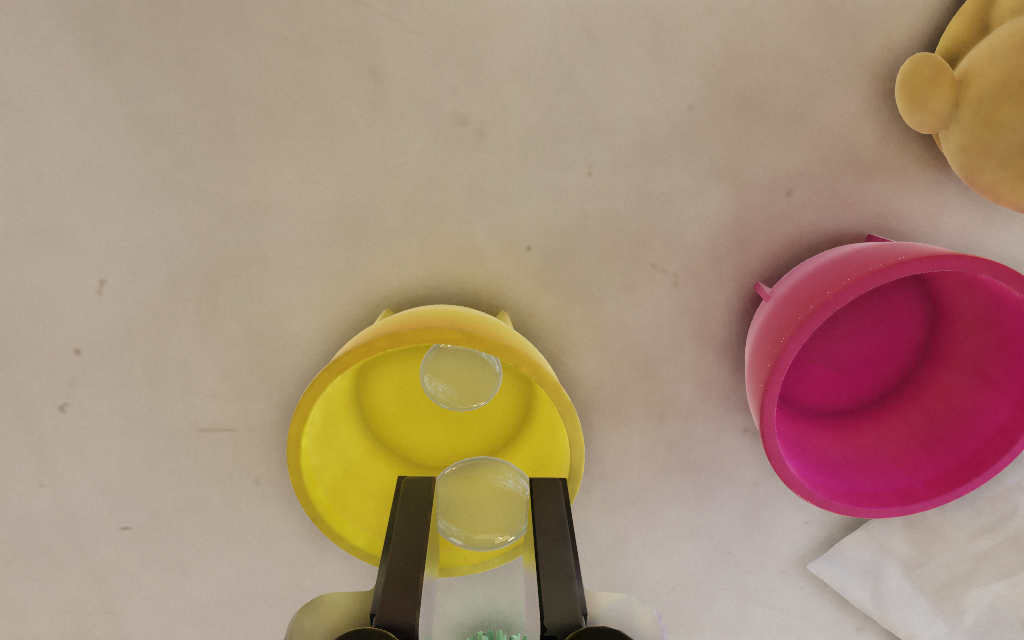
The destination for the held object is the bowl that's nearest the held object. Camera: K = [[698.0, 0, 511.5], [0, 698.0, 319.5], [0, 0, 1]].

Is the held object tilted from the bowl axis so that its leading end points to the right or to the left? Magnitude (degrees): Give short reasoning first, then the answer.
Leading end at (482, 494)
10 mm back along its center line: (482, 529)
If it were straight, that would be at (482, 529)
The difference has a component of 0.8 px to the left
At about 5.53 px/mm, that's 0.8 / 5.53 = 0.1 mm
Its tail end leans asin(0.1 / 10) = 1° that way, so its leading end points to the right
=> 1° right

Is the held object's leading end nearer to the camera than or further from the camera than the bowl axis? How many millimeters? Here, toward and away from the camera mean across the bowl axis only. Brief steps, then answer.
Leading end at (482, 494), bowl at (436, 465)
Gap along the axis ≈ 5.9 mm
Pushed straight in, it lands at (482, 476)
Its miss has a component of 9.3 px further from the camera
Scale that way ≈ 4.12 px/mm
Offset = 9.3 / 4.12 = 2.3 mm
=> 2.3 mm further

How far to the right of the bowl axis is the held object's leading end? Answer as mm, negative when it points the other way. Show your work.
Leading end at (482, 494), bowl at (436, 465)
Gap along the axis ≈ 5.9 mm
Pushed straight in, it lands at (482, 476)
Its miss has a component of 46.6 px to the right
Scale that way ≈ 4.99 px/mm
Offset = 46.6 / 4.99 = 9.3 mm
=> 9.3

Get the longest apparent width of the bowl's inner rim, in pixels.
268

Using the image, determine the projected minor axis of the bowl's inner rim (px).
222

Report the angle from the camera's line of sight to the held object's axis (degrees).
38

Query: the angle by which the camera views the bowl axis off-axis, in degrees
36
